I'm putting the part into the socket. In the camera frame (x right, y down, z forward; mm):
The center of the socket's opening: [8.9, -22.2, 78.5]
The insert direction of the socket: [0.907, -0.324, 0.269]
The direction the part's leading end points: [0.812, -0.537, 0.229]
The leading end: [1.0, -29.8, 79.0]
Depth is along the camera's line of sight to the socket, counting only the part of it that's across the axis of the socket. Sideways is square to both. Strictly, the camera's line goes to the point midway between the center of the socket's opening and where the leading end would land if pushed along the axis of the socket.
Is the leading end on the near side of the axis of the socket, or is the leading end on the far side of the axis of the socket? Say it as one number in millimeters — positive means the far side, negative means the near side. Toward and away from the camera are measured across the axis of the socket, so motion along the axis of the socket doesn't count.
4.6

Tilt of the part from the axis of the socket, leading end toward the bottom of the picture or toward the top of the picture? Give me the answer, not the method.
Up

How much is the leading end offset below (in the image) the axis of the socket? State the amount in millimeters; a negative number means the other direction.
-8.8
